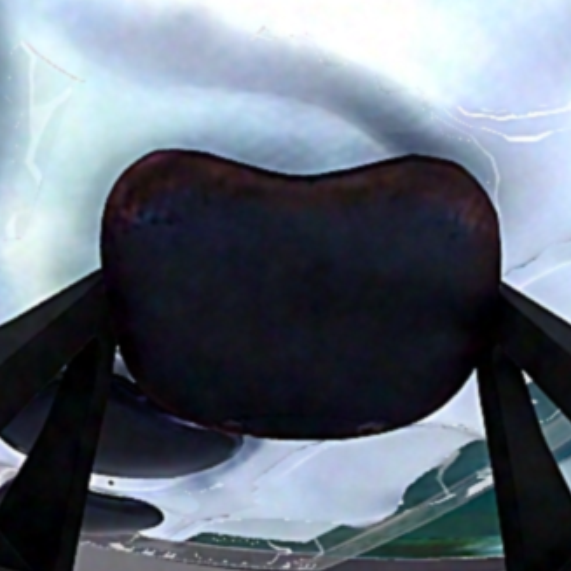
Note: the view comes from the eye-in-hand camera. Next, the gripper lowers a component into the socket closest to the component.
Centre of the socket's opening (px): (268, 271)
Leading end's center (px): (296, 312)
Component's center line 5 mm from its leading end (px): (295, 330)
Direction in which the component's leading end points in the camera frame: [0.05, -0.43, 0.90]
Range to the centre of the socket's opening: 12.2 cm
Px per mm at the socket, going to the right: 4.8
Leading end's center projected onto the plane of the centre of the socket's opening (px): (291, 269)
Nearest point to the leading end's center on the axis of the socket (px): (271, 314)
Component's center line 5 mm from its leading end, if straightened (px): (298, 333)

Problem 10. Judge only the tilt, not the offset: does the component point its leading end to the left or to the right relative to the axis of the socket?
Right

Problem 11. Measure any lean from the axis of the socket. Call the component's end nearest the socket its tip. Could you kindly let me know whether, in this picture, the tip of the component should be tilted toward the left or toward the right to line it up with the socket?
The tip should be tilted toward the left.

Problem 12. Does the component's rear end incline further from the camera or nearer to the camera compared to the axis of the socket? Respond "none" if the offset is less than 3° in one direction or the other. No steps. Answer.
Nearer

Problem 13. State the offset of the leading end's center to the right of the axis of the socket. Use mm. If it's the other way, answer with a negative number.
5

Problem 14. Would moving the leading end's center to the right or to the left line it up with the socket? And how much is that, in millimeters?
Left, 5 mm
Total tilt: 12°
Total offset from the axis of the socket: 5 mm
